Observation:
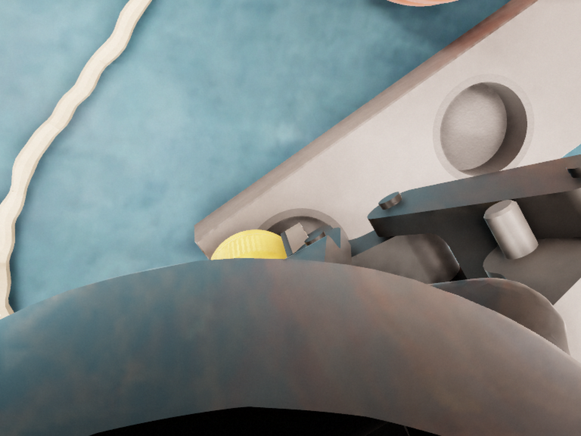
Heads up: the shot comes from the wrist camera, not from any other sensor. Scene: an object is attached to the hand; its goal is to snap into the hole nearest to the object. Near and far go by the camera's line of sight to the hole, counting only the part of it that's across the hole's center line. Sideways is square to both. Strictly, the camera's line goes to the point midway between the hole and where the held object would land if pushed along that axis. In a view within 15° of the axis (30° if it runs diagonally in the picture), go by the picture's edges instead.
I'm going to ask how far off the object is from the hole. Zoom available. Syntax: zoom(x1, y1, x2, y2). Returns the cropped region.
zoom(110, 96, 450, 436)
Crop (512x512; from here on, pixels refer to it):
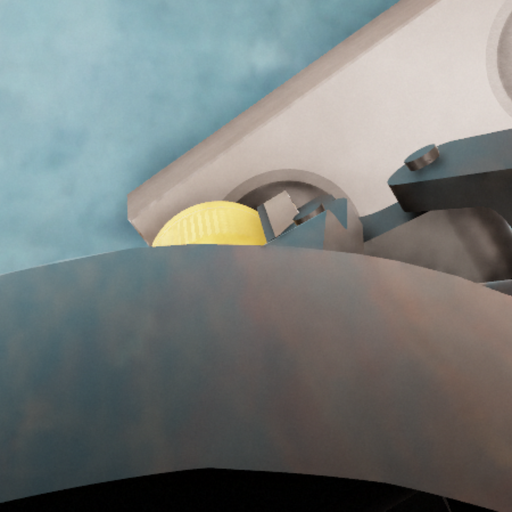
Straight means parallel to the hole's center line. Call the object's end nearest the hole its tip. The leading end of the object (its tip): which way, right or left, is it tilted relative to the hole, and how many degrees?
Right, 3°
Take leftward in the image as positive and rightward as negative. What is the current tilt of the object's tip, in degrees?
-3°
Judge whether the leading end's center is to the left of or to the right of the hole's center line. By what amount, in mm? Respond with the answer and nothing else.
14.4 mm left
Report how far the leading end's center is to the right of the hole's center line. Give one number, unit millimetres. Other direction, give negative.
-14.4
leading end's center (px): [218, 269]
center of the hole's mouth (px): [285, 249]
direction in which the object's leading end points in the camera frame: [-0.12, -0.26, 0.96]
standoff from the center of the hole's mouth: 4.4 mm
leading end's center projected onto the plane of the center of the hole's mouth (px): [216, 261]
